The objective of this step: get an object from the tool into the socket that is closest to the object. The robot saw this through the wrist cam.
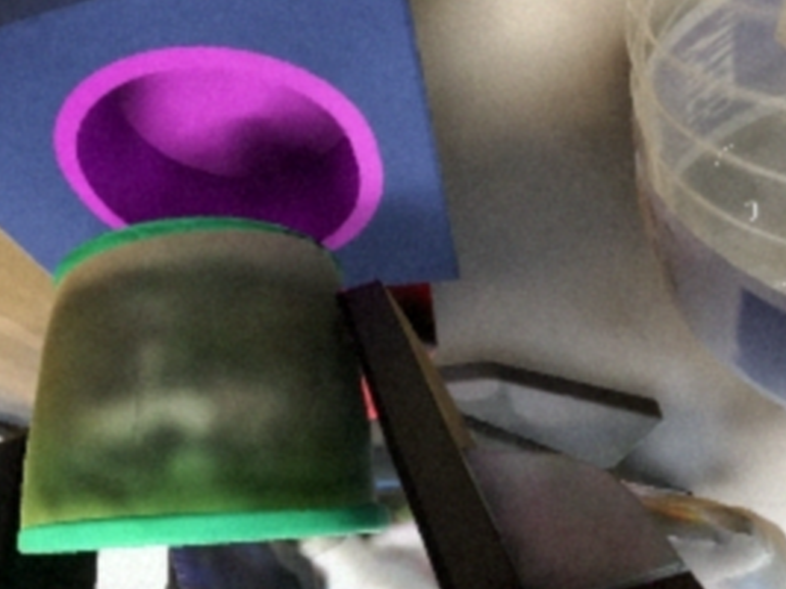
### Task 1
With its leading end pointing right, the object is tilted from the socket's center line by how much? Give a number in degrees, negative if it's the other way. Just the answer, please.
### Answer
-11
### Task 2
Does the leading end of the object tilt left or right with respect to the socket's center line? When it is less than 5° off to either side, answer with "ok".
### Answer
Left
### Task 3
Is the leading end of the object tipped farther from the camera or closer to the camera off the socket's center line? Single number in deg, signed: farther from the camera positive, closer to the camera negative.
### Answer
-5
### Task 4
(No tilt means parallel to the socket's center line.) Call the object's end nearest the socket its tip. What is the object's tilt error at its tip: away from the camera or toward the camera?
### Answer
The tip is off by 5° toward the camera.
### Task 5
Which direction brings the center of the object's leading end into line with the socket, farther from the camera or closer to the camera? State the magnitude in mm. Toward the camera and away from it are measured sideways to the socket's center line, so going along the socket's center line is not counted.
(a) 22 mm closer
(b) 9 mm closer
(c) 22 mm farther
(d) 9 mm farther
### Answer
b
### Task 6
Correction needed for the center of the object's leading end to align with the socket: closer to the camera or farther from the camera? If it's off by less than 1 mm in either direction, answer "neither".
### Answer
Closer
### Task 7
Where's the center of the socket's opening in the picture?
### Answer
[217, 181]
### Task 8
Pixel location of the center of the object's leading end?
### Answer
[200, 287]
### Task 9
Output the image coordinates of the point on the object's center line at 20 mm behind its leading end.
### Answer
[205, 413]
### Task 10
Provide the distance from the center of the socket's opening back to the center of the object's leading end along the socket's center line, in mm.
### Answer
16
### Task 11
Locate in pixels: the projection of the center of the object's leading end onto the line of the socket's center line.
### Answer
[204, 259]
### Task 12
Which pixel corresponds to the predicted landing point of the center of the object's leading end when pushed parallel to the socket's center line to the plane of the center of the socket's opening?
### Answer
[212, 211]
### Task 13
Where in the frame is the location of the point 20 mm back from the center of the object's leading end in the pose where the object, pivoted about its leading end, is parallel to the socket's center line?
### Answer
[181, 408]
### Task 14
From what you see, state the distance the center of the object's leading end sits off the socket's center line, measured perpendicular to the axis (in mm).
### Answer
9
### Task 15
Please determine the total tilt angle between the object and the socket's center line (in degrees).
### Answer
12
